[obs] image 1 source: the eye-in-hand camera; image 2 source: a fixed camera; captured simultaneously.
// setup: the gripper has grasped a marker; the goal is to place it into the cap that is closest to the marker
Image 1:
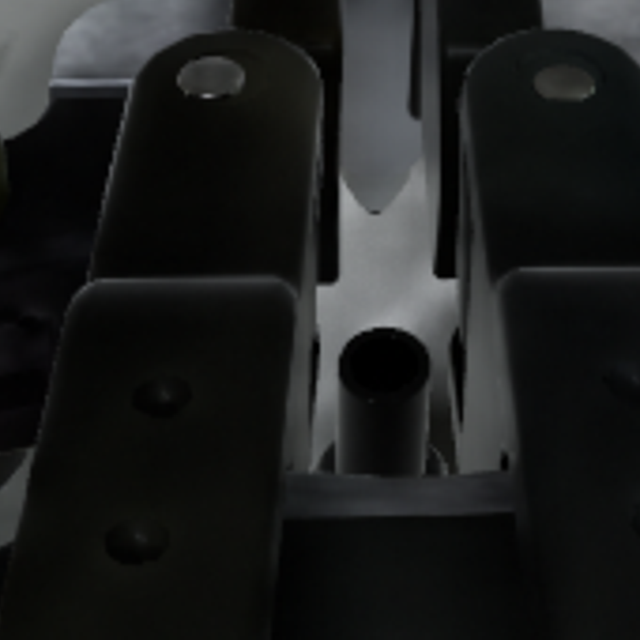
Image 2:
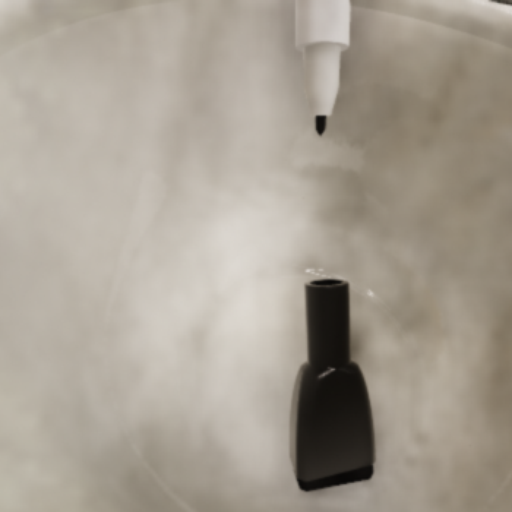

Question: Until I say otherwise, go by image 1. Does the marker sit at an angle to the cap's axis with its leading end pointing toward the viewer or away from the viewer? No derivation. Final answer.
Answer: away
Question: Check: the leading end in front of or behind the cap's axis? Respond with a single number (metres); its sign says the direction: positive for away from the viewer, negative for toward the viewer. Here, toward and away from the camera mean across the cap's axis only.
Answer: -0.0050
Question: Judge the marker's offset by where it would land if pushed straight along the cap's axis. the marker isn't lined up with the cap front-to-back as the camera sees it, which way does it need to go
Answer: back, away from the camera
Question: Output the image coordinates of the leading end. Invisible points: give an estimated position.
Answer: (374, 213)
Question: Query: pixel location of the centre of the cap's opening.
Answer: (384, 363)
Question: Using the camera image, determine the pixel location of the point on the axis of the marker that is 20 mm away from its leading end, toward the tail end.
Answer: (378, 107)
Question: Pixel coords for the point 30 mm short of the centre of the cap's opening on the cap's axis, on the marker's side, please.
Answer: (391, 178)
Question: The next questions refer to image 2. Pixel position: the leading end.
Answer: (320, 136)
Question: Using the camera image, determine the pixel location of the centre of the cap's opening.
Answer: (326, 282)
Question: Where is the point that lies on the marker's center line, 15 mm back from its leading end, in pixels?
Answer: (321, 53)
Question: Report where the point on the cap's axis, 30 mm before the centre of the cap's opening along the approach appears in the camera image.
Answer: (321, 145)
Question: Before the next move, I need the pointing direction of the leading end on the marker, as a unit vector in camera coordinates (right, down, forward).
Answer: [0.00, 0.95, 0.31]
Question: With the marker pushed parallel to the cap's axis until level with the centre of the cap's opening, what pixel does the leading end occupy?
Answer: (325, 286)
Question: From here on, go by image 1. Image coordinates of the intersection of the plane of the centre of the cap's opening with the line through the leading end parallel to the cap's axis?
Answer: (368, 403)
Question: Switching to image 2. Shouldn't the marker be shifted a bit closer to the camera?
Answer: No
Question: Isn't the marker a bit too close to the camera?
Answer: Yes
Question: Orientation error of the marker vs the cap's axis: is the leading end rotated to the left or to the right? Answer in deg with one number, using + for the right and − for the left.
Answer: -3
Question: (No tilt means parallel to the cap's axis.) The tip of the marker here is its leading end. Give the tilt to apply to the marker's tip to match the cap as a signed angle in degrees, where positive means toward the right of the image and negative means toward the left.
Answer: +3°
